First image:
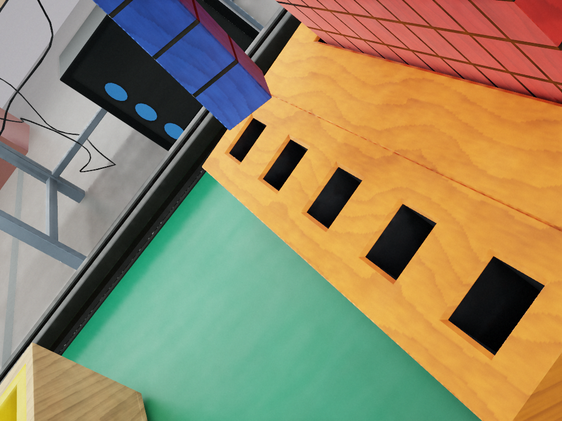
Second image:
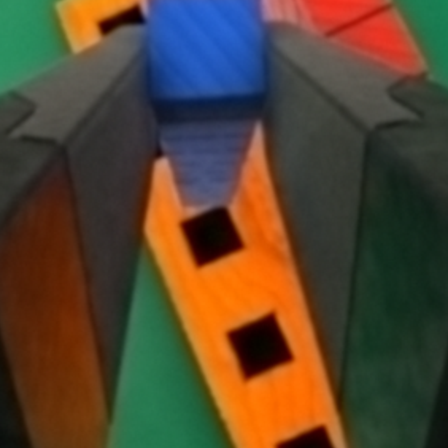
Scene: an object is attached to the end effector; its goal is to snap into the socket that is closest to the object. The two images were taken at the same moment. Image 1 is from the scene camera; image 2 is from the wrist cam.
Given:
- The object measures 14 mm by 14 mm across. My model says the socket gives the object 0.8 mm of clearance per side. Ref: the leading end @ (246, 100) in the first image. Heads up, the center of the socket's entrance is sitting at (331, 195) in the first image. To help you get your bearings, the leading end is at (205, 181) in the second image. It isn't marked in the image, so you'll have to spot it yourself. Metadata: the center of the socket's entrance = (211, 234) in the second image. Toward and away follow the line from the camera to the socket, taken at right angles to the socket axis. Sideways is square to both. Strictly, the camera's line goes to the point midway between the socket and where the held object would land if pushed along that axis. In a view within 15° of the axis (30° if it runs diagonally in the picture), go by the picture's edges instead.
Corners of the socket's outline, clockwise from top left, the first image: (336, 163), (362, 178), (326, 229), (302, 211)
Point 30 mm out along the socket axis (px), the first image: (247, 135)
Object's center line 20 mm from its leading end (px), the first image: (195, 49)
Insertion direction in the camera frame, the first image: [0.74, 0.49, 0.46]
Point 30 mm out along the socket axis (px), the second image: (192, 218)
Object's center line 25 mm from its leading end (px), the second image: (205, 168)
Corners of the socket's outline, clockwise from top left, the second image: (176, 221), (225, 198), (247, 248), (196, 270)
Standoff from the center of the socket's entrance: 33 mm
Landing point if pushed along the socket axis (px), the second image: (224, 203)
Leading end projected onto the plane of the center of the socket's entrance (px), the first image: (336, 166)

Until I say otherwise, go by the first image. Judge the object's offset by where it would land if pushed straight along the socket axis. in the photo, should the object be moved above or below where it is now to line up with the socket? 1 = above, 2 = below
2

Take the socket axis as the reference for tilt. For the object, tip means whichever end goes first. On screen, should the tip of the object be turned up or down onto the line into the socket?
up

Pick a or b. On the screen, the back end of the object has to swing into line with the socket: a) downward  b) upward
a

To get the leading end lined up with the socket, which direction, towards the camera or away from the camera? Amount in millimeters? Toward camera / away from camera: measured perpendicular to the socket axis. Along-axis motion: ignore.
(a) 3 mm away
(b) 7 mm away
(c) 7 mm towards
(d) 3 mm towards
c

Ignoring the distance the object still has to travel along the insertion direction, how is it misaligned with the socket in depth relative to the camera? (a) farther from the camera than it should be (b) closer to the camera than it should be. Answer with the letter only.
a

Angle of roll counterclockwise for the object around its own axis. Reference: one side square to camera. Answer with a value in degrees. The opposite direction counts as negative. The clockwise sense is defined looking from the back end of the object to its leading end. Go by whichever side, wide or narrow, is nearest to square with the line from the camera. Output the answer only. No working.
-14

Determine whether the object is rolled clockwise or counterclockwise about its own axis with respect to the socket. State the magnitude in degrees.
21 degrees clockwise

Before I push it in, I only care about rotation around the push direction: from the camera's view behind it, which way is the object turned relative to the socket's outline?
Clockwise

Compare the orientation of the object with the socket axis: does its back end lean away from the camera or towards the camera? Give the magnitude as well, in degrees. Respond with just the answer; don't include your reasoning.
8 degrees towards

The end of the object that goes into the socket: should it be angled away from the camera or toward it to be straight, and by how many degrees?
Toward the camera, 8°
